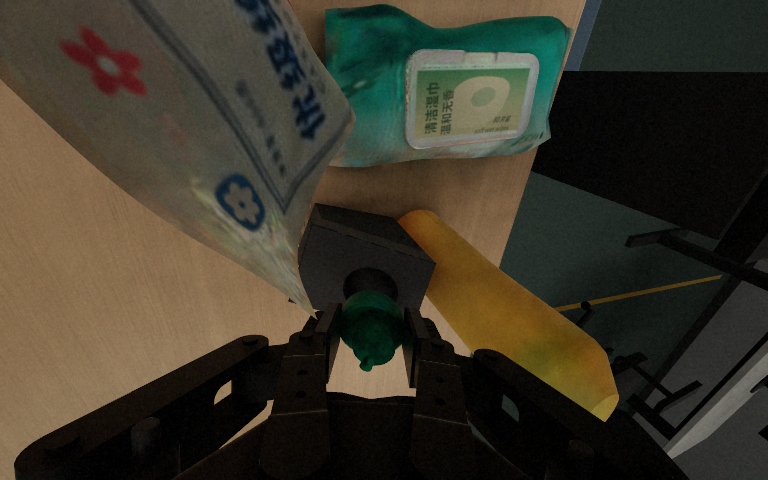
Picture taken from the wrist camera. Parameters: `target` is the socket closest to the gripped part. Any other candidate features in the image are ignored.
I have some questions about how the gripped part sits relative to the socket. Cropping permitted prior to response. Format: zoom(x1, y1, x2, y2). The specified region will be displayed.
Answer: zoom(300, 250, 440, 390)
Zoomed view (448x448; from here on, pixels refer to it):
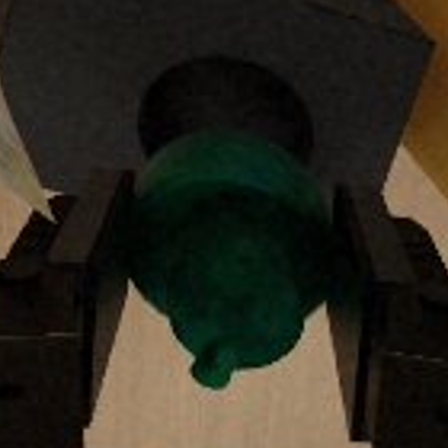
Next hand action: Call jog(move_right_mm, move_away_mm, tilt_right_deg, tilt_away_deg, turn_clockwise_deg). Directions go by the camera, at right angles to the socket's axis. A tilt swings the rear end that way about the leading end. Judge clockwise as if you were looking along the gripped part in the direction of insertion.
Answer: jog(-0.7, -4.1, 0, 0, 0)
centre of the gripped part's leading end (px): [232, 209]
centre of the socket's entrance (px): [226, 130]
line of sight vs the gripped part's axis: 23°
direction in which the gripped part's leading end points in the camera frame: [-0.05, -0.15, 0.99]
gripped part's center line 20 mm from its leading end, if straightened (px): [234, 259]
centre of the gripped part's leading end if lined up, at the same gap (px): [228, 187]
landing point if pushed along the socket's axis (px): [230, 149]
